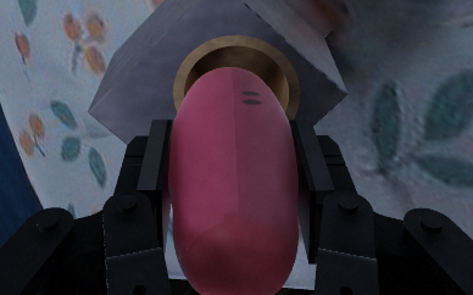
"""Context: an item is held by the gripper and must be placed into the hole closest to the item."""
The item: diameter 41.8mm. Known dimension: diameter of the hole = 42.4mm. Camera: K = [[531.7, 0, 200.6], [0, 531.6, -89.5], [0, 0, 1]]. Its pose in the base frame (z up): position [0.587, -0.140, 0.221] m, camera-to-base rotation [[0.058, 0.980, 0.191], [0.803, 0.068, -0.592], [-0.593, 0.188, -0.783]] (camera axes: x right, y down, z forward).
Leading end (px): (229, 107)
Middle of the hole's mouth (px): (236, 94)
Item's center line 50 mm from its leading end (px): (234, 206)
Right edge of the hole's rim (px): (289, 93)
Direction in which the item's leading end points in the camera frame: [0.03, -0.20, 0.98]
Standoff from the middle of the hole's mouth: 16.3 mm
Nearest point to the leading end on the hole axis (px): (237, 117)
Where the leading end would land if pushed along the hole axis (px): (229, 84)

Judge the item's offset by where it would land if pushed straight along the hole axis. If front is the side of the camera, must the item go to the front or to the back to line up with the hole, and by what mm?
To the back, 4.2 mm.

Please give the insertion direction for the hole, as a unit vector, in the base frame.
[0.00, -0.56, -0.83]

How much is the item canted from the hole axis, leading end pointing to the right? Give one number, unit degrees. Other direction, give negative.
-0.8

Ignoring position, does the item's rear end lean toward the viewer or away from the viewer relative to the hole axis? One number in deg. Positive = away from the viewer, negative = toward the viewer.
0.3

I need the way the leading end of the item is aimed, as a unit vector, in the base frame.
[-0.01, -0.57, -0.82]
